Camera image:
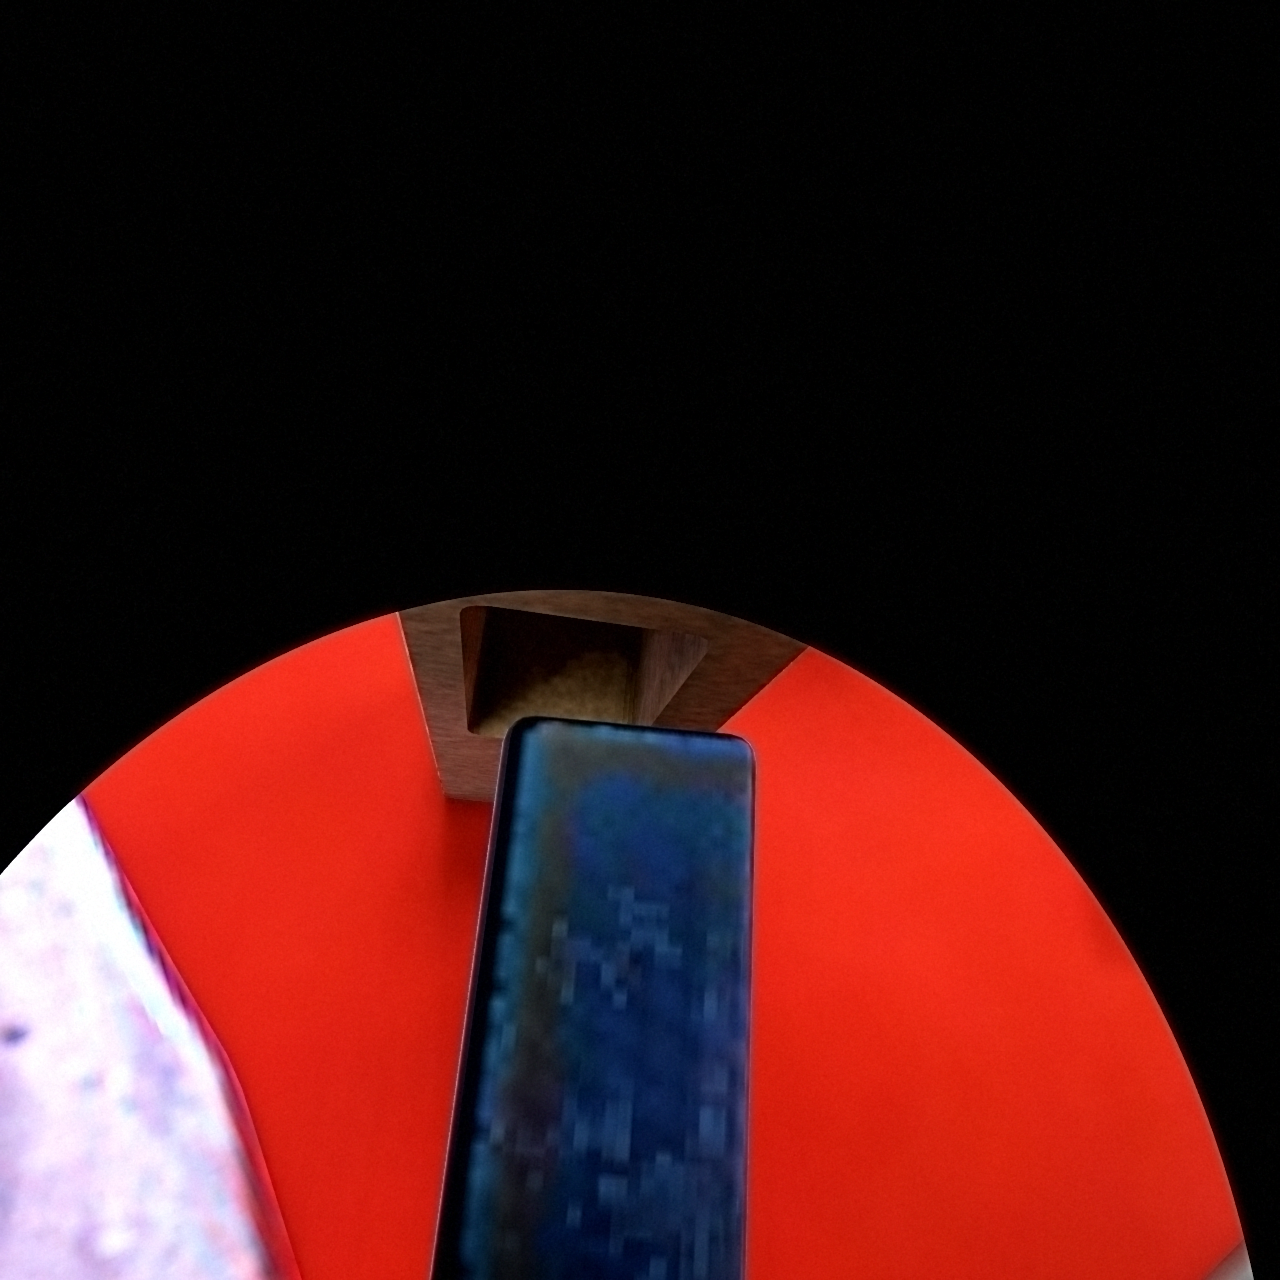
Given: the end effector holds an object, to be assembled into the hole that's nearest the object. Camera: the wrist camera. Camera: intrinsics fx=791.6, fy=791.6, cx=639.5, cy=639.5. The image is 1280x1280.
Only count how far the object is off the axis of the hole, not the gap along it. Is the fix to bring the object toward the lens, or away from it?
Away from the lens, 5.7 mm.
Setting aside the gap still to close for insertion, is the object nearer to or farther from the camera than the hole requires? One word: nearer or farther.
nearer
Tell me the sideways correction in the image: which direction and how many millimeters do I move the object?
Left, 10.5 mm
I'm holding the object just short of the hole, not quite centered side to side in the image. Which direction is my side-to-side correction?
Leftward.
